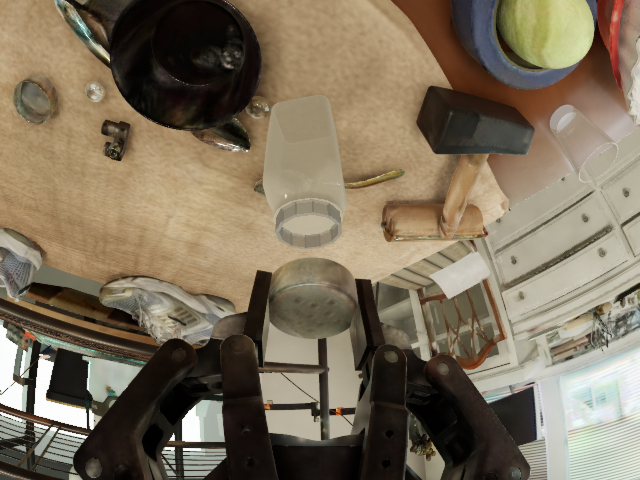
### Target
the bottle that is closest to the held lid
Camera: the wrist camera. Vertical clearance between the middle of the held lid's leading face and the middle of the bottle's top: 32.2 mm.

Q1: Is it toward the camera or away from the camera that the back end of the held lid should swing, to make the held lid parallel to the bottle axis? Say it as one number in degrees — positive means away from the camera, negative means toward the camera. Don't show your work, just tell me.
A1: 22

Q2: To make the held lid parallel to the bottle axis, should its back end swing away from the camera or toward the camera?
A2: away

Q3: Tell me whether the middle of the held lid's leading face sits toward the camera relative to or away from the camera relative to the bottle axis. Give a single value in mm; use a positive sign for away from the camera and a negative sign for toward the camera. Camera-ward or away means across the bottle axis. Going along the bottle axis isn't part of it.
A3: -1.6

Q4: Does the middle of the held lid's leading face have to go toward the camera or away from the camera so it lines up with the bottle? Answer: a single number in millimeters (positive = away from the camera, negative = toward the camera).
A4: 1.6

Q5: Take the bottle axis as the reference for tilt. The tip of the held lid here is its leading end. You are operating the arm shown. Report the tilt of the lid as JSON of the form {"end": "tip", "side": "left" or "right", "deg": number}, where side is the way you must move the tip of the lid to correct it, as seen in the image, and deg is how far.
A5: {"end": "tip", "side": "left", "deg": 3}

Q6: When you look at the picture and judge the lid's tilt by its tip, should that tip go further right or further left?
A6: The tip should go further left.

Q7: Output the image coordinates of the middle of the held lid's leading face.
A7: (312, 288)

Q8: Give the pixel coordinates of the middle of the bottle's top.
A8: (309, 232)

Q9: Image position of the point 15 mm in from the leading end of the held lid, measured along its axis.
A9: (312, 313)

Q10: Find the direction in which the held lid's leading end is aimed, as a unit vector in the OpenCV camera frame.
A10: [-0.02, -0.59, 0.80]

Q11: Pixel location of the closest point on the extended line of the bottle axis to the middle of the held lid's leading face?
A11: (312, 290)

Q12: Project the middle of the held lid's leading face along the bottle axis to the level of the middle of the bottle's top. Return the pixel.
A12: (308, 231)

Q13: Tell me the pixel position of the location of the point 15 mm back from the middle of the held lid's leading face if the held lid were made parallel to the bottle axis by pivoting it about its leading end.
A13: (314, 319)
